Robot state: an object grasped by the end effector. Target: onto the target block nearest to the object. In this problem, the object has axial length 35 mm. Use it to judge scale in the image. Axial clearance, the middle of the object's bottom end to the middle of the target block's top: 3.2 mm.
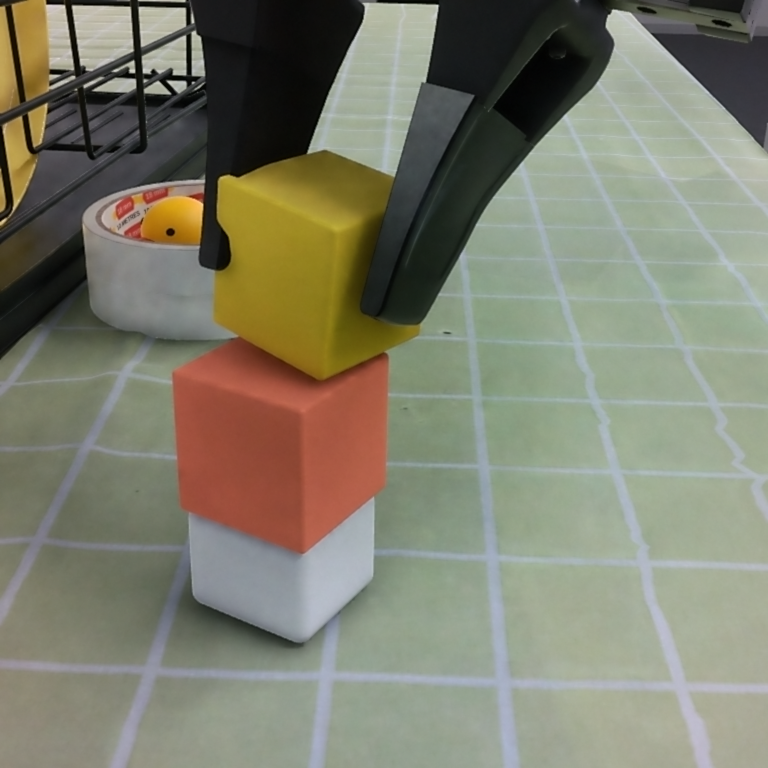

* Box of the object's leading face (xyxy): [210, 283, 421, 383]
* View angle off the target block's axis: 65.6°
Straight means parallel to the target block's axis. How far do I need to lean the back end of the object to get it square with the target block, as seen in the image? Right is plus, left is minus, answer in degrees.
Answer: -4.7°
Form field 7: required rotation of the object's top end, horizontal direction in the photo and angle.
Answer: Left, 4.7°
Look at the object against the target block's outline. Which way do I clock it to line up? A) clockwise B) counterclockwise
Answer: B
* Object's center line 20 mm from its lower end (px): (324, 249)
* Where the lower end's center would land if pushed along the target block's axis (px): (317, 342)
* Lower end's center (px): (317, 329)
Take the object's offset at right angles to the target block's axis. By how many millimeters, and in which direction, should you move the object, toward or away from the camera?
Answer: 10 mm toward the camera
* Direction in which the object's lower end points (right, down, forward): [-0.11, 0.86, 0.50]
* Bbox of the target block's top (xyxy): [168, 318, 391, 410]
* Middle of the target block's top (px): (282, 360)
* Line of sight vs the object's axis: 62.2°
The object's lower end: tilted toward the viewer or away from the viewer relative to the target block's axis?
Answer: Away
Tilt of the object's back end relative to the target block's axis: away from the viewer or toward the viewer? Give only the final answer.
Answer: Toward
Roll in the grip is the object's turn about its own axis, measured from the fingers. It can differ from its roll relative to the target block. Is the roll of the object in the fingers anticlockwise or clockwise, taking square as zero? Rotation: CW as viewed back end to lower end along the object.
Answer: Clockwise
